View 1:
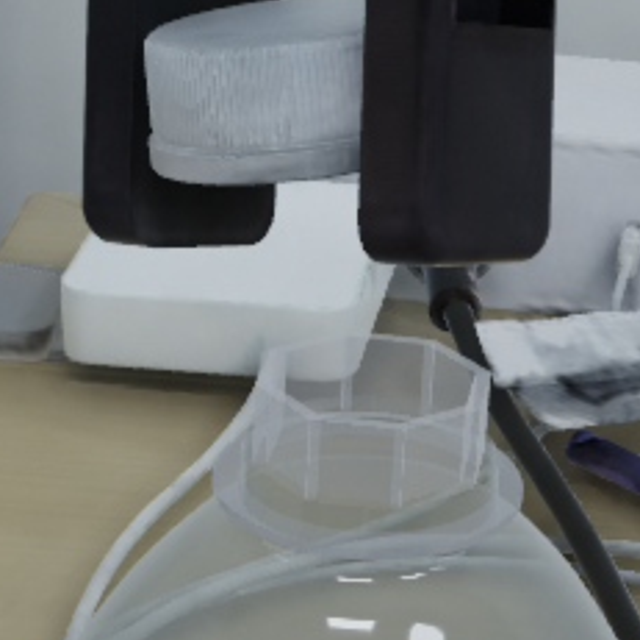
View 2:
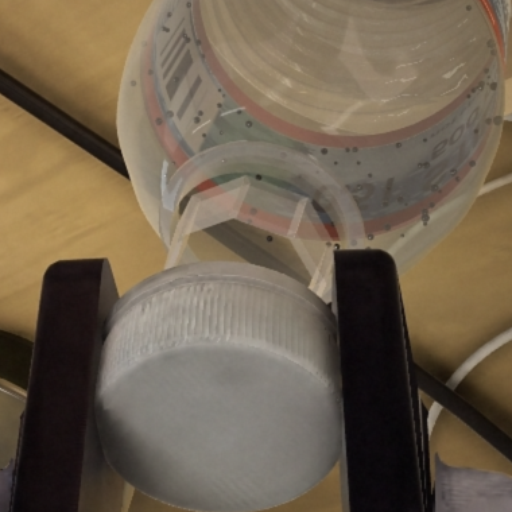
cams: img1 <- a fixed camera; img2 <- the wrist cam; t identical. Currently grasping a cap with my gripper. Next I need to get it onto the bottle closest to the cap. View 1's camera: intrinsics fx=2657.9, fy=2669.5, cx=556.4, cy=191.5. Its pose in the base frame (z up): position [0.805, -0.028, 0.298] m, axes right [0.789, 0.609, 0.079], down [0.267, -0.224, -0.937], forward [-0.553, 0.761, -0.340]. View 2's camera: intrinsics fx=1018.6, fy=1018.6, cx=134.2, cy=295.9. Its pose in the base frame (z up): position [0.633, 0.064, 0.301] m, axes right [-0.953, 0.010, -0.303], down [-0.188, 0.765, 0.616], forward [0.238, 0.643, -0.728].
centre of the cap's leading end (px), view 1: (307, 148)
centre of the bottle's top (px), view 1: (374, 378)
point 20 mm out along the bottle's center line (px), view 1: (386, 184)
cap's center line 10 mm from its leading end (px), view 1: (294, 41)
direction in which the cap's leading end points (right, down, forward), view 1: [0.10, 0.97, 0.23]
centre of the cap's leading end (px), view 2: (221, 358)
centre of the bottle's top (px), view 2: (241, 279)
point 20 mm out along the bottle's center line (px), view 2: (205, 376)
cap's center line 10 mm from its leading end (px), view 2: (218, 421)
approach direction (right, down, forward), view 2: [0.30, -0.62, 0.73]
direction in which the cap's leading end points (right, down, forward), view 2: [0.10, -0.63, 0.77]
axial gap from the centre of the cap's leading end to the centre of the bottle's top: 24.7 mm
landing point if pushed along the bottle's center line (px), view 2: (265, 235)
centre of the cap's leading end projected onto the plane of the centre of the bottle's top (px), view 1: (295, 393)
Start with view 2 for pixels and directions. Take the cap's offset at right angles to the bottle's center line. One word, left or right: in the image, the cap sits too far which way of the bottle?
right
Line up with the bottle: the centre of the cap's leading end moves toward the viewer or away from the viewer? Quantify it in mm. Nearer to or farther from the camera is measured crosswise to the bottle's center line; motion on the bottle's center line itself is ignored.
8.6 mm away
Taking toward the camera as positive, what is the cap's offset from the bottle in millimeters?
8.6 mm
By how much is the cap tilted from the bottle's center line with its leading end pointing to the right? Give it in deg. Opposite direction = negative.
-11.7
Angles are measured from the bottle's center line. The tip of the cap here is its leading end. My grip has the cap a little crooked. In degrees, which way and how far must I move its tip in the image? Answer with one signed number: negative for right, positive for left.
-11.7°
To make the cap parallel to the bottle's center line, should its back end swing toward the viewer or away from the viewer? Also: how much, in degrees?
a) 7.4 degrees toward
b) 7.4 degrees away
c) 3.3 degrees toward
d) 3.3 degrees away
d
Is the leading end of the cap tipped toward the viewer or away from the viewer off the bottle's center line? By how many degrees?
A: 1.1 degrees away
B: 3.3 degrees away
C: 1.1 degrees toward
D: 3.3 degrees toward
B
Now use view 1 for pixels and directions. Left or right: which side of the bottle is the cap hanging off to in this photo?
left
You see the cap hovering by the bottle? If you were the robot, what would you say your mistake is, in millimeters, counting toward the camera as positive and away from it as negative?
+4.4 mm
